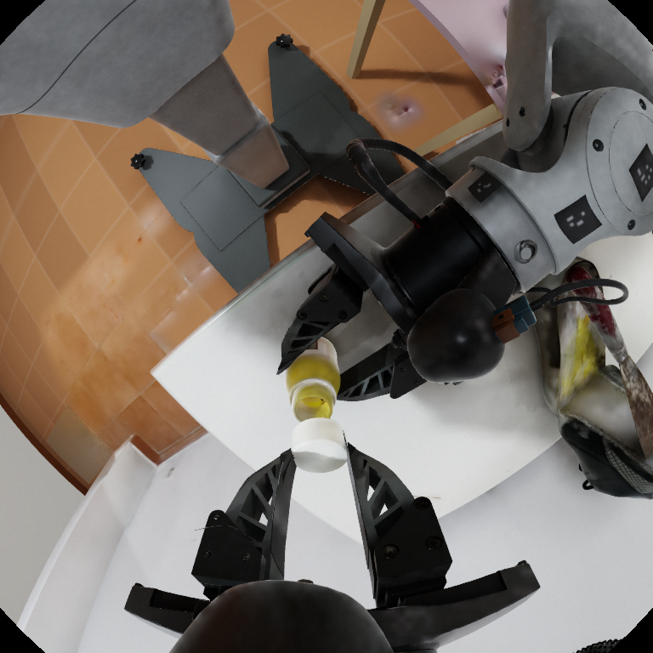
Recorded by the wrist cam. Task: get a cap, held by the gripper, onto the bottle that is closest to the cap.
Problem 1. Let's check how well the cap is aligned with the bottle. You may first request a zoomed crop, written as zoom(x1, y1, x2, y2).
zoom(270, 370, 380, 480)
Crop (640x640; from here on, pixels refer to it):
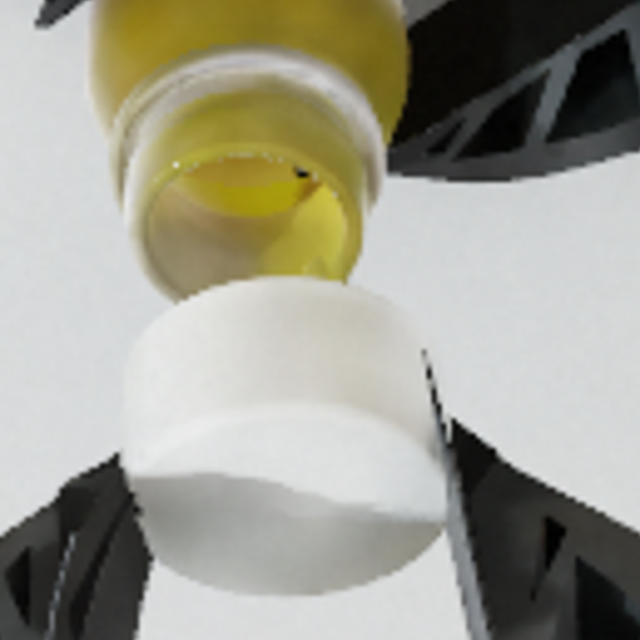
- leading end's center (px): [284, 381]
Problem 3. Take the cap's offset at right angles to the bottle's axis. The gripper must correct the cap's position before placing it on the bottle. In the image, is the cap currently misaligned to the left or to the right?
To the right
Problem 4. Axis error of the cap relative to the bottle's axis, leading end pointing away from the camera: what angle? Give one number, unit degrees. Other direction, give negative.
-8
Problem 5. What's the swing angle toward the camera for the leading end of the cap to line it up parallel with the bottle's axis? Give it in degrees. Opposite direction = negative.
-8
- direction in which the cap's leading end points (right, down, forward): [-0.04, -0.48, 0.88]
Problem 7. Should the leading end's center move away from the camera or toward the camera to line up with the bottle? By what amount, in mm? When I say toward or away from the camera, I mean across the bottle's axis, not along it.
0 mm
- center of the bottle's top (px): [253, 245]
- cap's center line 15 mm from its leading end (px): [288, 501]
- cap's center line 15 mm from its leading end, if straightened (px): [287, 486]
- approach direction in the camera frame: [-0.04, -0.35, 0.94]
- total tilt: 8°
